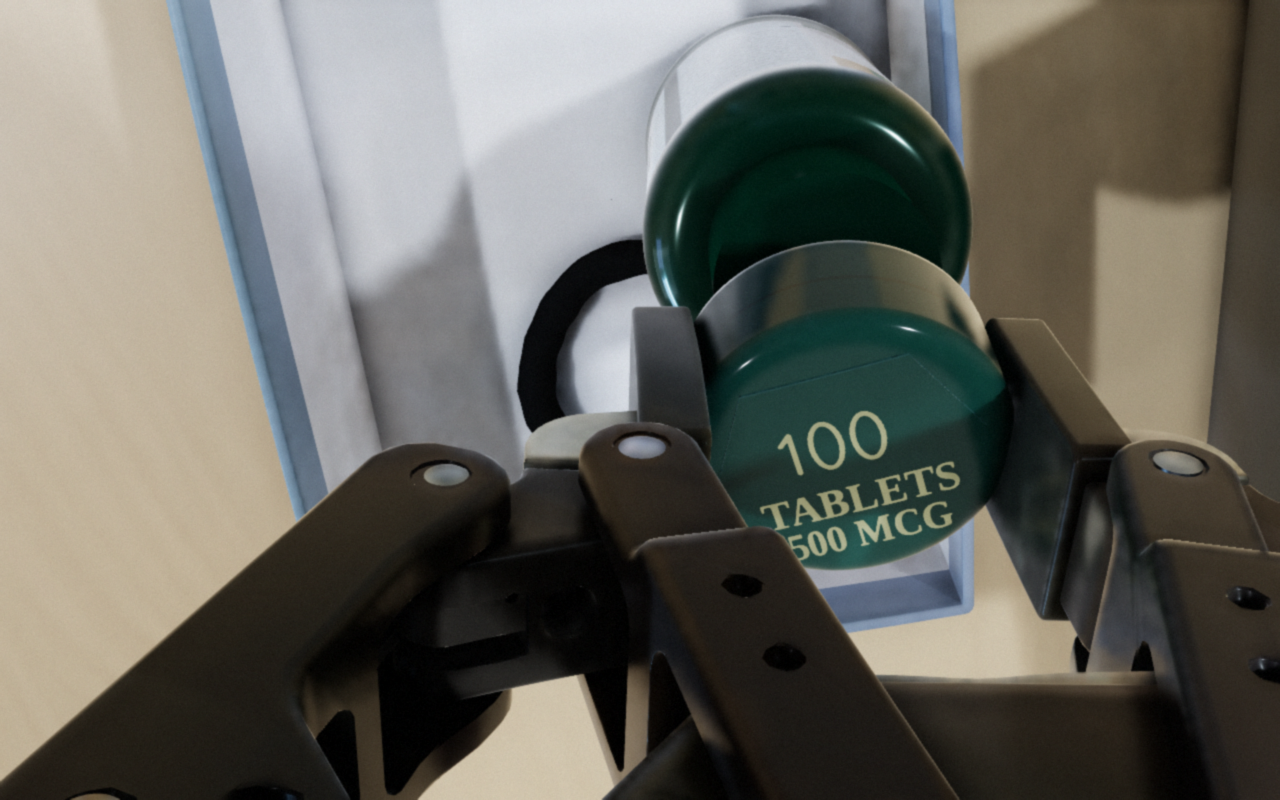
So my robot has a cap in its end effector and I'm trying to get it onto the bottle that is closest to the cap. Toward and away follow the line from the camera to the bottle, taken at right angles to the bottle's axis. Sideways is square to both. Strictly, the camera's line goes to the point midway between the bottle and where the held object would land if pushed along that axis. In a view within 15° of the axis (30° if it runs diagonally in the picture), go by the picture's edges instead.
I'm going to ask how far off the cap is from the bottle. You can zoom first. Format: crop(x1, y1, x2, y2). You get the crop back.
crop(570, 120, 1110, 660)
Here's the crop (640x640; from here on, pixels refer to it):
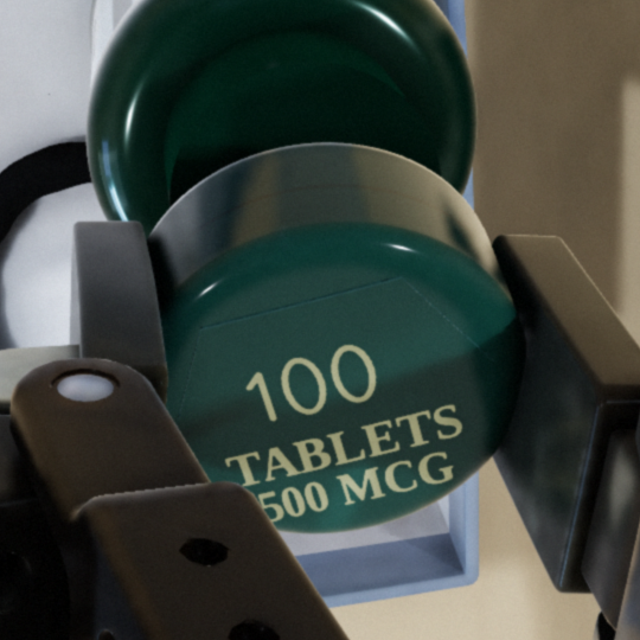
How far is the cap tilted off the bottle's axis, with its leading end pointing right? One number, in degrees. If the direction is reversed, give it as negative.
5
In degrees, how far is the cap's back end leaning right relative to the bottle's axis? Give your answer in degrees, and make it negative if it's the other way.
-5
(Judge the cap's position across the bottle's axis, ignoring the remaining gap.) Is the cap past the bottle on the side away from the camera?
Yes
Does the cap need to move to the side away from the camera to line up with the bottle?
No
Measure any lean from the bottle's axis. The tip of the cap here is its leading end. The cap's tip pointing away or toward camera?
toward
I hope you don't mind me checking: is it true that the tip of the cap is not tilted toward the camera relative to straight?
No
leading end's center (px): [310, 296]
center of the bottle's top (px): [305, 196]
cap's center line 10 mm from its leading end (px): [321, 352]
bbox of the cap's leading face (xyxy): [129, 139, 493, 434]
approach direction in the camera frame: [0.01, -0.37, 0.93]
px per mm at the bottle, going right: 8.9
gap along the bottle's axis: 12 mm
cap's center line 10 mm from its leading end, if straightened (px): [322, 330]
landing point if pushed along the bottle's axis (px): [298, 260]
